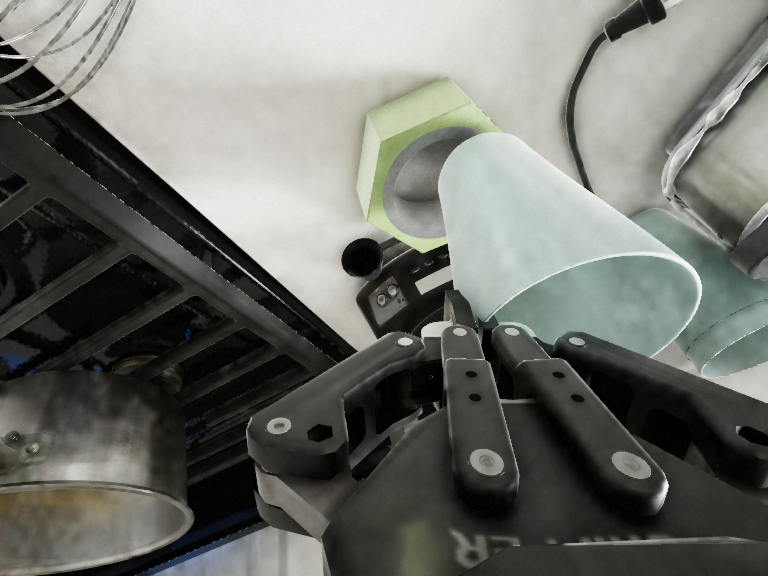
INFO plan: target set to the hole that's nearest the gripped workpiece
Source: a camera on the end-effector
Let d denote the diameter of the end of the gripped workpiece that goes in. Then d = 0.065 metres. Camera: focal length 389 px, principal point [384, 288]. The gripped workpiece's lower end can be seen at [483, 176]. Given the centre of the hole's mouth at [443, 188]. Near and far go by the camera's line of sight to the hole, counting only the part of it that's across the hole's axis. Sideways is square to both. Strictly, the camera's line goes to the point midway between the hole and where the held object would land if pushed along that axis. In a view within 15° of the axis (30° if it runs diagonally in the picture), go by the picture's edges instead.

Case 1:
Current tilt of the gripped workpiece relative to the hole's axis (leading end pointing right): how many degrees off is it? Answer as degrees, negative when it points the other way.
4.1
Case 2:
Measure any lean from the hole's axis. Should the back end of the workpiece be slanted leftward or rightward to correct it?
It should be slanted rightward.
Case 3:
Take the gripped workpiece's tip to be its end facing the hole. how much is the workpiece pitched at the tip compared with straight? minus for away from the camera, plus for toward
-4.3°
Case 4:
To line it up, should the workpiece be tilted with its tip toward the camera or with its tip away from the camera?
Tilt it 4.3° with its tip toward the camera.
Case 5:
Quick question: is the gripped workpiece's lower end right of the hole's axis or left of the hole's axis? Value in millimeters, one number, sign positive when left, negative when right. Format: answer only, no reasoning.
-24.2
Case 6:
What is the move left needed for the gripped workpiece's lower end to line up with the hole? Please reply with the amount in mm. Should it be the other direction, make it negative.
24.2
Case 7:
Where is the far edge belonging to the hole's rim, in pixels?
[466, 219]
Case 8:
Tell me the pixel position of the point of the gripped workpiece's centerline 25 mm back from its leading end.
[495, 197]
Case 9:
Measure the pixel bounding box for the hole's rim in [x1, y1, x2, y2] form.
[393, 138, 493, 230]
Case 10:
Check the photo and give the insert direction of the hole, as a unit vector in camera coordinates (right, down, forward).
[-0.21, -0.70, 0.68]
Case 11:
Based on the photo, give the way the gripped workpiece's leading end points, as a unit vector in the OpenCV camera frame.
[-0.11, -0.70, 0.70]
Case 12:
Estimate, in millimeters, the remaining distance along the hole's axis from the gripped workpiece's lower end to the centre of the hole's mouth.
11.1 mm
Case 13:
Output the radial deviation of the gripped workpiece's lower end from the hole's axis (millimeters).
24.3
